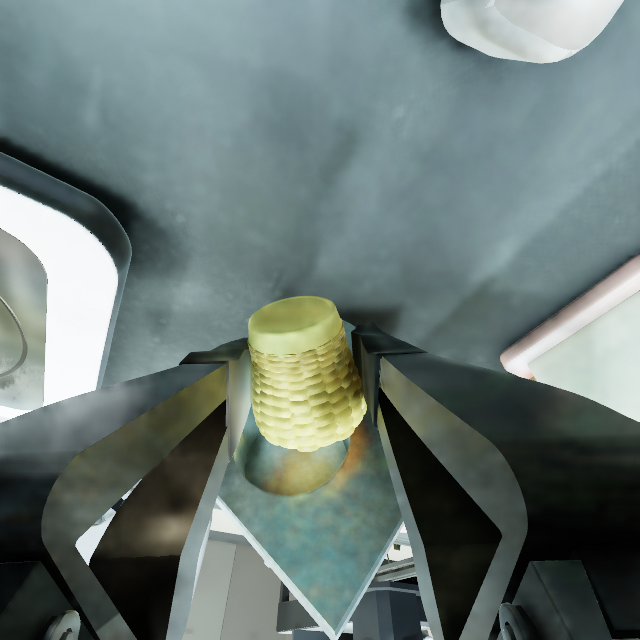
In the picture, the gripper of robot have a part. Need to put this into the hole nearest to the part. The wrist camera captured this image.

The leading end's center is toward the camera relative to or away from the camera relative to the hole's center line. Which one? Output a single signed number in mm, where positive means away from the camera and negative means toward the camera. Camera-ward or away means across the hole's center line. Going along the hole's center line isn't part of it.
4.5
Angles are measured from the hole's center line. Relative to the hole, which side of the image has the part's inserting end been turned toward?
Right
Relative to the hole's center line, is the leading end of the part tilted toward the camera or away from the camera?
Toward
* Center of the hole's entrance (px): (291, 432)
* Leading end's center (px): (311, 408)
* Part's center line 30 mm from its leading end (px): (296, 333)
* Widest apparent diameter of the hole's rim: 120 px
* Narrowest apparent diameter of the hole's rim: 108 px
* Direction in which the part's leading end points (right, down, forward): [0.15, 0.89, 0.44]
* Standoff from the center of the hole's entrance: 6.1 mm
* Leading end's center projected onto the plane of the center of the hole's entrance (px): (312, 418)
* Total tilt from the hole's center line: 17°
